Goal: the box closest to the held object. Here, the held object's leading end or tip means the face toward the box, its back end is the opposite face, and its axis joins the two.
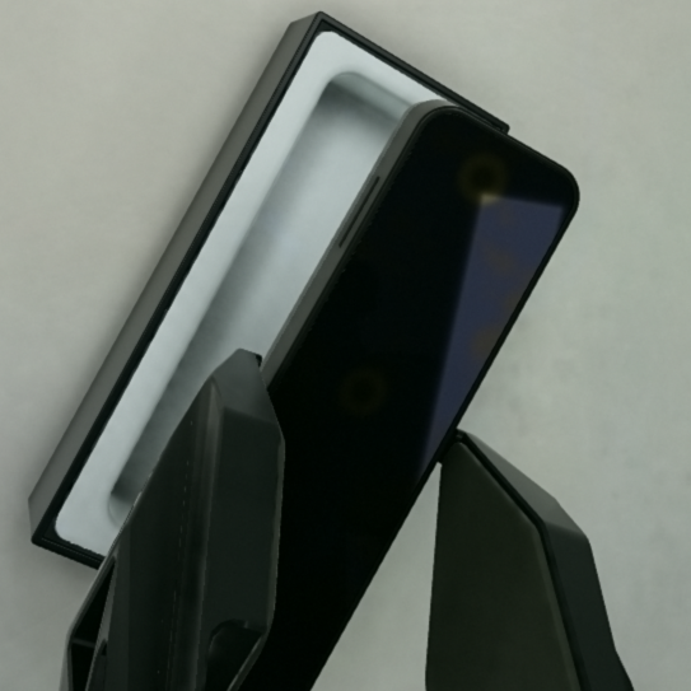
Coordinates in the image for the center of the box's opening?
(295, 313)
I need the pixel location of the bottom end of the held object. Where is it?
(343, 373)
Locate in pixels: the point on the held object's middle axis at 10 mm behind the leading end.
(354, 399)
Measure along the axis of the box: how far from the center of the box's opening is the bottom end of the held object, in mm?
33.9 mm
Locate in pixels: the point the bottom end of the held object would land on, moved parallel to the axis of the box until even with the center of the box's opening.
(285, 334)
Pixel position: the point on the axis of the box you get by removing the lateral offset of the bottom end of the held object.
(354, 347)
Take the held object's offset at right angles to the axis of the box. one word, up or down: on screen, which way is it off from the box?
down
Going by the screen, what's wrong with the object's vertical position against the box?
It's low
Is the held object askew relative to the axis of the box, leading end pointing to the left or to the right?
Right
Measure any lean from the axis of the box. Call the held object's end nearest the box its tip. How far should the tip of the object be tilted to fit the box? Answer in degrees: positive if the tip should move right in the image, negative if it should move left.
-9°
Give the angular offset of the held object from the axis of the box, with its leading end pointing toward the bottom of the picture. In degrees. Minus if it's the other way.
-9
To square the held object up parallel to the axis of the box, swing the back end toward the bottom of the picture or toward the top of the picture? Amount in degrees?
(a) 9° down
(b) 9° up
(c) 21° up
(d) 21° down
b
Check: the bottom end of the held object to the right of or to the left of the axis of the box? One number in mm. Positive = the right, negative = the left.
-1.8
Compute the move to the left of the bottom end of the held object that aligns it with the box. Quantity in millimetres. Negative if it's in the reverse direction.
-1.8
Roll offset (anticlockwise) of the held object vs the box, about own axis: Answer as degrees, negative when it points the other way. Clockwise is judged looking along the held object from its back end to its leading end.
1
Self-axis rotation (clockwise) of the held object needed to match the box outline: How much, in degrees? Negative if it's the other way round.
1
